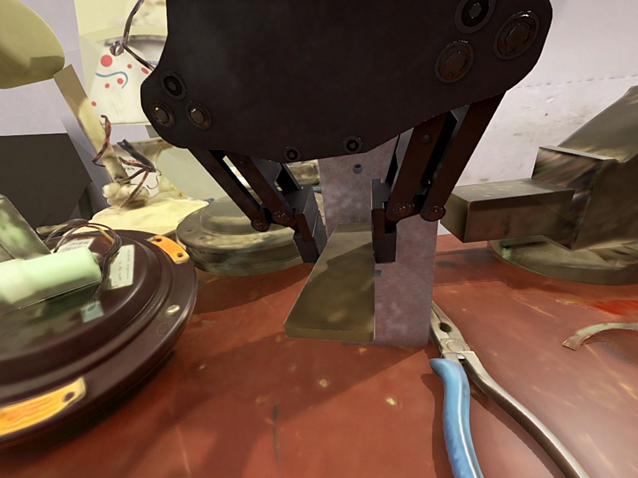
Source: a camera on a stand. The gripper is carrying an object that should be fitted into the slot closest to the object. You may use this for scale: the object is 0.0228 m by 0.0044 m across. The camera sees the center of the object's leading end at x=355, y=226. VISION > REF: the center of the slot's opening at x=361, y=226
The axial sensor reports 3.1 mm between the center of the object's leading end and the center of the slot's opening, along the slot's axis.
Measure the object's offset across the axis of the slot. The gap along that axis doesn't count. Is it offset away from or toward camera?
Toward
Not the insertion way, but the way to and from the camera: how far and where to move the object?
1.6 mm farther from the camera
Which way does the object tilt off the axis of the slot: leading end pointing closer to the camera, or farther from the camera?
Farther
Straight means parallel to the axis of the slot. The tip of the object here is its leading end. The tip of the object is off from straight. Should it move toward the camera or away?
toward
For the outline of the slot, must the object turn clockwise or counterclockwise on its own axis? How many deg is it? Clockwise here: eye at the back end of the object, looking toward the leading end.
0°
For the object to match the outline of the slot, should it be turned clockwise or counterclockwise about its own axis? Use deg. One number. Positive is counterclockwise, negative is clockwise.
0
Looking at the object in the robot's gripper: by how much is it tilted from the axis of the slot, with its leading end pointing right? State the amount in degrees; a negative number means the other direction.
4
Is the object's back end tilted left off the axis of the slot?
Yes
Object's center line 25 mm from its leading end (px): x=352, y=239
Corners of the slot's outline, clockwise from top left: x=341, y=223, x=380, y=220, x=381, y=229, x=342, y=231
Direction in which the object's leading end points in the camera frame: [0.21, -0.32, 0.92]
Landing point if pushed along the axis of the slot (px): x=355, y=224
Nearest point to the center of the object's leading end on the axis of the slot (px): x=361, y=228
